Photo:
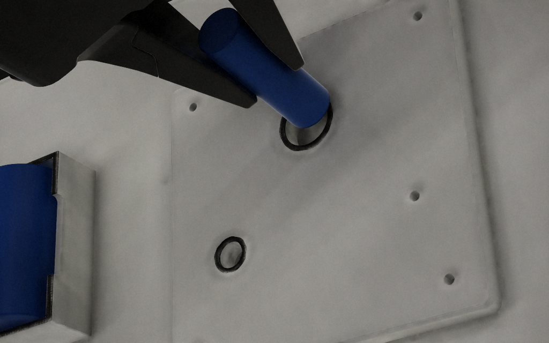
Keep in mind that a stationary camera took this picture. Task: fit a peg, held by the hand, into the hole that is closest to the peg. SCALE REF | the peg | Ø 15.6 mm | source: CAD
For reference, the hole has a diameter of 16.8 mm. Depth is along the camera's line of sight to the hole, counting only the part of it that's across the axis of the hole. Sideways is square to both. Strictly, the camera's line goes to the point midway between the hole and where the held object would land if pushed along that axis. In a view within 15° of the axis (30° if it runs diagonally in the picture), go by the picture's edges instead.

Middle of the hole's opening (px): (305, 121)
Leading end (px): (310, 107)
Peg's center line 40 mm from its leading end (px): (236, 45)
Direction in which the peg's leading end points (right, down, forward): [0.57, 0.43, 0.70]
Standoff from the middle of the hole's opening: 4.9 mm
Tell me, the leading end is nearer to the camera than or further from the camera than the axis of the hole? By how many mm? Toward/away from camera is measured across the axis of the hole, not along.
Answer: Nearer, 2.6 mm
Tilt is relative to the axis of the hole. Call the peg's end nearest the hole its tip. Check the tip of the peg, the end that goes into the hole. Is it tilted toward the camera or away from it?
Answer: Toward the camera
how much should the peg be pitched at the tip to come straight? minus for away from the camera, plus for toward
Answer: -4°
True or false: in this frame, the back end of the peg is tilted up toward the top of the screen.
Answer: True
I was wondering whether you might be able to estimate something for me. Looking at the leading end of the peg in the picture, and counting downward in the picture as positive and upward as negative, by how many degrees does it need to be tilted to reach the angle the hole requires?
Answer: -3°
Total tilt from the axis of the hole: 5°
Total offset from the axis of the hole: 5.3 mm
